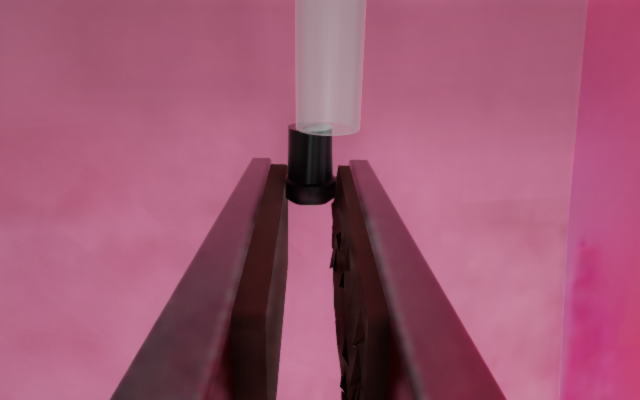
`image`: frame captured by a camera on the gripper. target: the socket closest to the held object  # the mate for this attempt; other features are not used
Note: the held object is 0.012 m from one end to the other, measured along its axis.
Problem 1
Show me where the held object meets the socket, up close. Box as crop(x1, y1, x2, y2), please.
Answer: crop(250, 90, 380, 220)
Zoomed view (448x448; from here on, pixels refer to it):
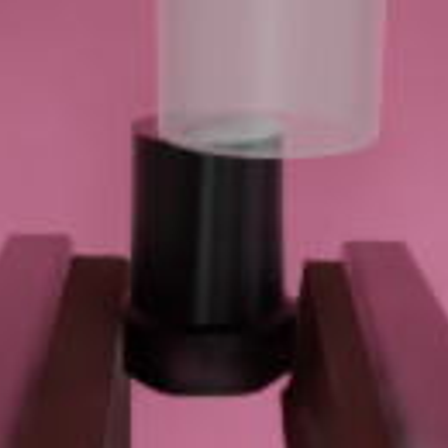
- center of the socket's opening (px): [268, 132]
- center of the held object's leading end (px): [207, 126]
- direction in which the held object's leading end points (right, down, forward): [0.01, -0.93, -0.37]

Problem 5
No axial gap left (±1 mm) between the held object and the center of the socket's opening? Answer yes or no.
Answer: yes
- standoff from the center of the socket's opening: 0.4 mm
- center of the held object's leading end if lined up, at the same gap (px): [267, 140]
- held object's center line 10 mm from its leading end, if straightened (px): [206, 334]
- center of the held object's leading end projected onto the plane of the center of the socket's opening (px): [207, 118]

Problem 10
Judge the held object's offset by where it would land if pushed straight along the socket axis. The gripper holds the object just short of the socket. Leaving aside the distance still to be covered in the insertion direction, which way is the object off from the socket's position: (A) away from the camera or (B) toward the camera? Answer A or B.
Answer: A

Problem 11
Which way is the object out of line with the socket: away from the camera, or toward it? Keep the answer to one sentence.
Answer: It is out of line away from the camera.

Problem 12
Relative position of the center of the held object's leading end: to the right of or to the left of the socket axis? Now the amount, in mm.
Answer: 2.7 mm left
